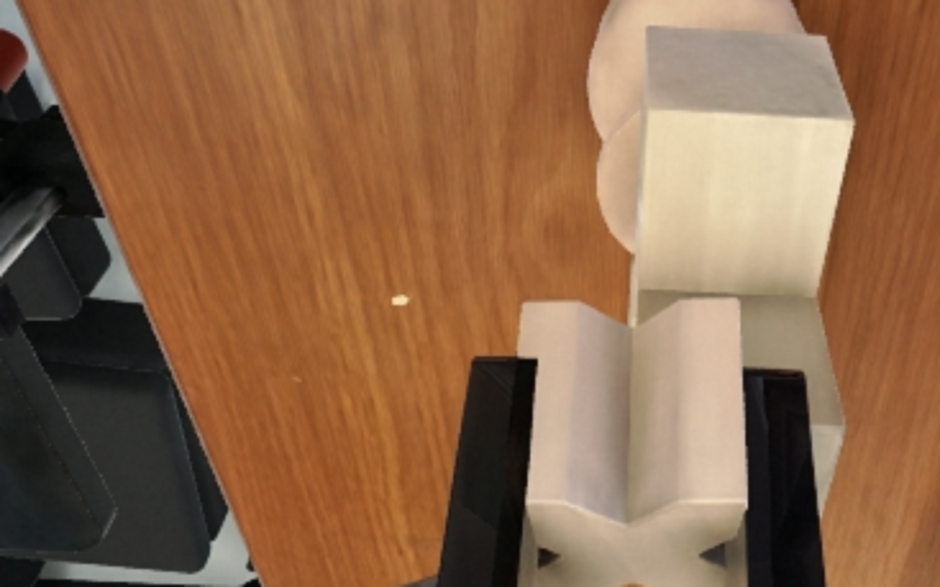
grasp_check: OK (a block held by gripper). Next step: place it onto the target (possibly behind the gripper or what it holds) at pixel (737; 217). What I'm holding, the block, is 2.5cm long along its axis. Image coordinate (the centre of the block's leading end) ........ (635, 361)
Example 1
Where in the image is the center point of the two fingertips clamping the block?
(634, 408)
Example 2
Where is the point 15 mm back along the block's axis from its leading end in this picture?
(631, 473)
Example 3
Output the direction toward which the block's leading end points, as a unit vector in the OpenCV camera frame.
[0.03, -0.79, 0.61]
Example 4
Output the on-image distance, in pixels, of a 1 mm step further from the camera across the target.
5.5
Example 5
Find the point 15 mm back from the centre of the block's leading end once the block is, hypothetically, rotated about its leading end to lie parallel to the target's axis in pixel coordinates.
(632, 457)
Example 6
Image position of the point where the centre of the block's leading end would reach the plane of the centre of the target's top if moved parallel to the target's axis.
(640, 189)
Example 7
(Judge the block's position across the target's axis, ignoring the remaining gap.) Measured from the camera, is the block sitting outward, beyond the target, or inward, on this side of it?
Inward
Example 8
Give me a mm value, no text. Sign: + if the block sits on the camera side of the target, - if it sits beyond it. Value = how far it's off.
5.7
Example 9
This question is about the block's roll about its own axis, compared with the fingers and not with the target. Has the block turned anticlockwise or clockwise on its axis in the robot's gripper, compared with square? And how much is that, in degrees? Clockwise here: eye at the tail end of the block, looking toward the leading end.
Anticlockwise, 5 degrees
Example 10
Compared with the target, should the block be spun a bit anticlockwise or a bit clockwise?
clockwise
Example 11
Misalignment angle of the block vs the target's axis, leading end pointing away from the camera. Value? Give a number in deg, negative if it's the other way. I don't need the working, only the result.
-11
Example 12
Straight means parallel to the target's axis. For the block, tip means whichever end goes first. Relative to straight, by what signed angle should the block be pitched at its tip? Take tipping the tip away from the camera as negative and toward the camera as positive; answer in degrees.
-11°
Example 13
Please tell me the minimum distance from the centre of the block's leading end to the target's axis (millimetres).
15.3 mm
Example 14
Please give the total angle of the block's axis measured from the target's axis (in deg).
11 degrees
